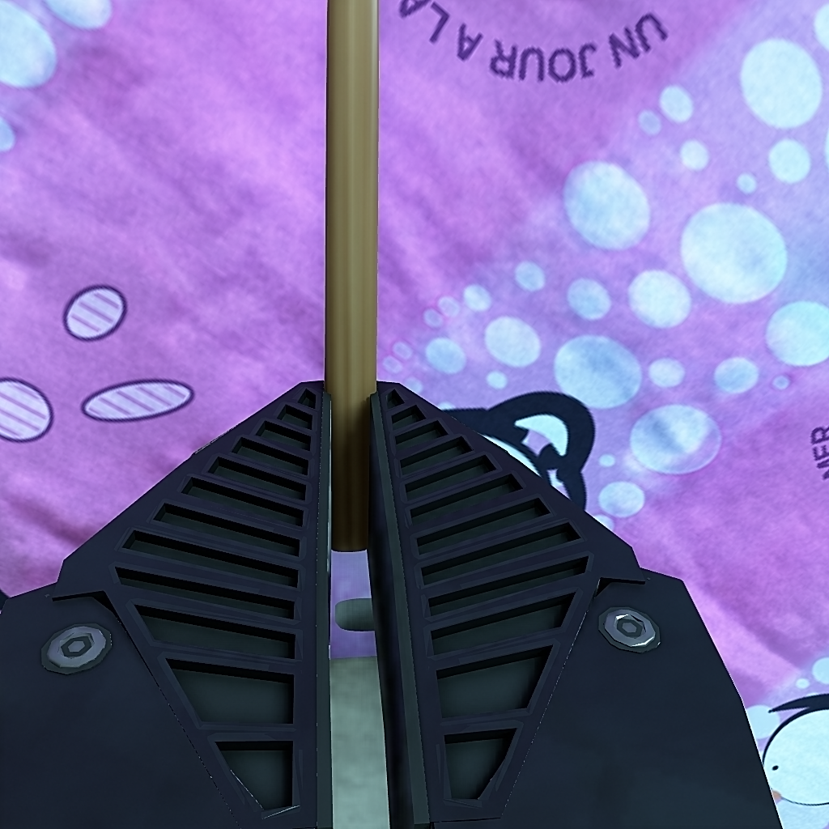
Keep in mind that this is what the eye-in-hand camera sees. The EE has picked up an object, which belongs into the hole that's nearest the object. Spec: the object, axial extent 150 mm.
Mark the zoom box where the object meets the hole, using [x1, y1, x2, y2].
[200, 370, 520, 690]
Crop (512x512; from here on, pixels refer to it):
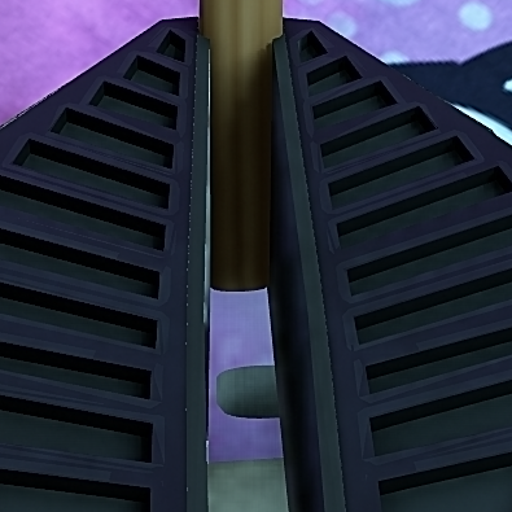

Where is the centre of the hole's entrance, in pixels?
[267, 390]

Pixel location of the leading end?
[239, 283]

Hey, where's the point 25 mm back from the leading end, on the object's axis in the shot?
[240, 35]

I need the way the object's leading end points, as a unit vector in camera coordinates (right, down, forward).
[-0.04, 0.93, 0.36]

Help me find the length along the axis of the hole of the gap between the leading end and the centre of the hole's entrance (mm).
12.6 mm

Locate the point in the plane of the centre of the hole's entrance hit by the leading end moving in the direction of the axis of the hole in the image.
[238, 388]

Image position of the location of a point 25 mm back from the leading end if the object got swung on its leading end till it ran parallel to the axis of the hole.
[240, 43]

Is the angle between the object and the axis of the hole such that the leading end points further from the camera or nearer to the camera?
nearer

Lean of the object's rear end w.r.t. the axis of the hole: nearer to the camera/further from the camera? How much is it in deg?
further, 4 degrees

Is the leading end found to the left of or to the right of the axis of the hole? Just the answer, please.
left

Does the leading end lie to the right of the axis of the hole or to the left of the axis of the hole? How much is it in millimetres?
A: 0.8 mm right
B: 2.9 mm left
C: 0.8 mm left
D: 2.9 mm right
B

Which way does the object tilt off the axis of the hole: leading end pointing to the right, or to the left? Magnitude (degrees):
0 degrees
